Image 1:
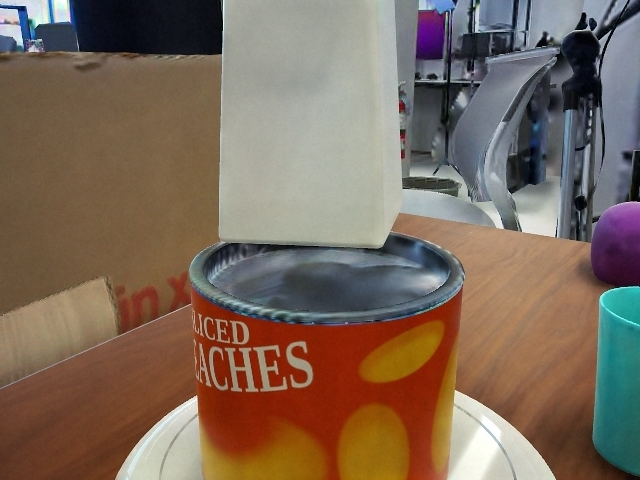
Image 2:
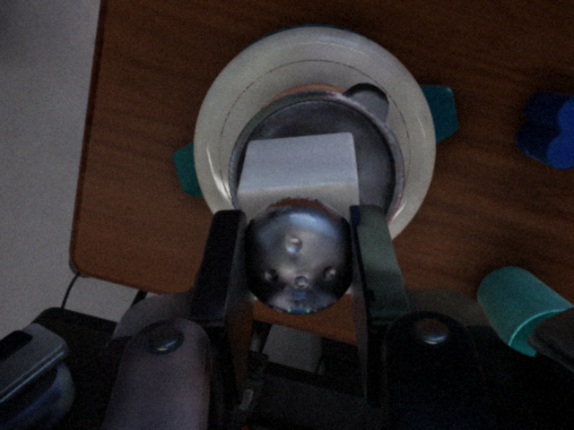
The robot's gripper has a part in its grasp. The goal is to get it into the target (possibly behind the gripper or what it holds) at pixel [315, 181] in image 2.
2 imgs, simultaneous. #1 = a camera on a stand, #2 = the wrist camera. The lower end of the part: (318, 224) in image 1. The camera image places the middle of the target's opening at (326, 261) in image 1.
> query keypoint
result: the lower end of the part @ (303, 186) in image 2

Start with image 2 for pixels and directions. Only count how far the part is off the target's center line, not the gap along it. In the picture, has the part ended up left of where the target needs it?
Yes
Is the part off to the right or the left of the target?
It's off to the left.
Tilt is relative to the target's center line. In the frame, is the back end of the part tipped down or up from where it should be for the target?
up
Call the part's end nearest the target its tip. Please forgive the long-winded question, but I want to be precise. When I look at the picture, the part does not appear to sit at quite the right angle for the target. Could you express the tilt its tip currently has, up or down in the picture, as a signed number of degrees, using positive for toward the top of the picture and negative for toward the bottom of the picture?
-2°
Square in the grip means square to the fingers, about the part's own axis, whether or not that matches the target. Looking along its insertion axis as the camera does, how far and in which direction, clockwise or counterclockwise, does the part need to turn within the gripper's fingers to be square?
It needs to turn 2° clockwise in the fingers.
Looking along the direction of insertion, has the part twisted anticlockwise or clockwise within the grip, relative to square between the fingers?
anticlockwise
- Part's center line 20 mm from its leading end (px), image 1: (315, 136)
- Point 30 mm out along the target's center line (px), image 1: (327, 134)
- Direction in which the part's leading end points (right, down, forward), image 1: [0.03, 0.96, 0.28]
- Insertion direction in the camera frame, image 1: [-0.01, 0.96, 0.29]
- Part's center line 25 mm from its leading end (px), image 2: (302, 204)
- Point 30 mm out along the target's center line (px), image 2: (316, 204)
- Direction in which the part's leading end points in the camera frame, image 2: [0.05, -0.27, 0.96]
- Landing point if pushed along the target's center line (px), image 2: (304, 179)
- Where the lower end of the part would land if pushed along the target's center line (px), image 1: (318, 266)
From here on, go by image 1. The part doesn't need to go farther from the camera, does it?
Yes, it does.
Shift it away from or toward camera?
Away
